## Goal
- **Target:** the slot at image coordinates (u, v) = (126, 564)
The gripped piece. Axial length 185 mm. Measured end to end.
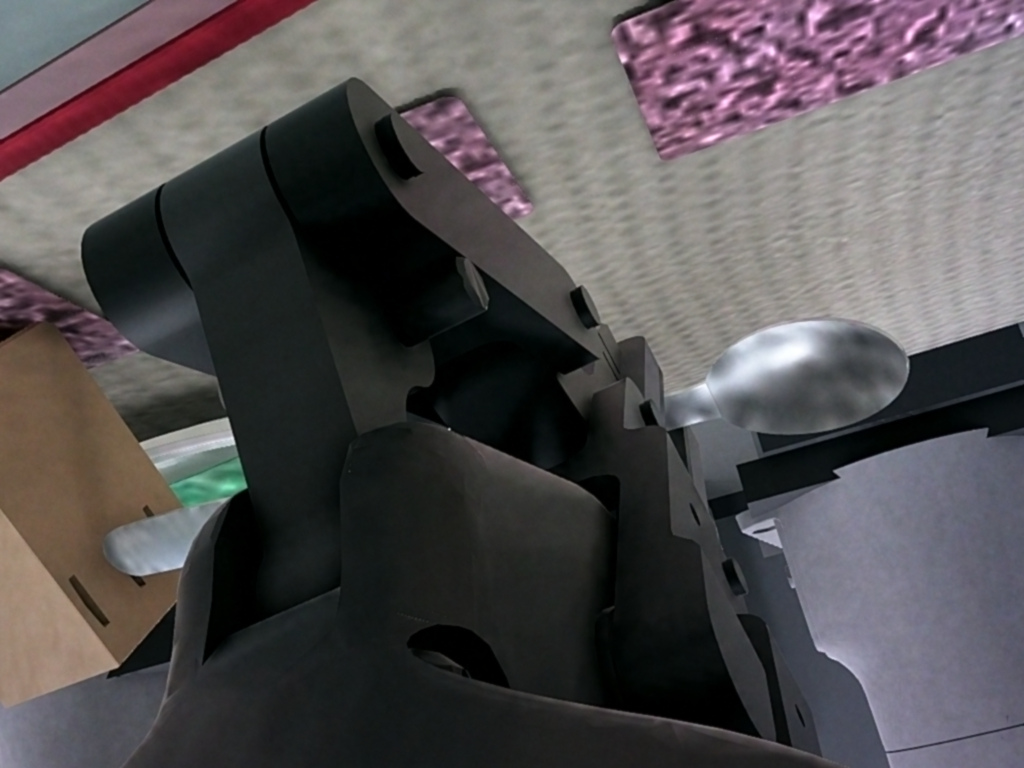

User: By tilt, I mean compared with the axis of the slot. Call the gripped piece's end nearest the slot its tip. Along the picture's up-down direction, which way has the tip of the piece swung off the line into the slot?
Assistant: Upward
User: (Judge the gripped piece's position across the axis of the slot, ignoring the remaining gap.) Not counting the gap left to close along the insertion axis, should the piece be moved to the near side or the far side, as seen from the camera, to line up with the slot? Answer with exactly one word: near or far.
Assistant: far
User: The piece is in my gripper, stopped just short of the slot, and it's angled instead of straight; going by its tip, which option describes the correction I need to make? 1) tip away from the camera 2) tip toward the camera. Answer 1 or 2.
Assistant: 2
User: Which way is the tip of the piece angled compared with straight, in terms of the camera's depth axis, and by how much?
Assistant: Away from the camera, 9°
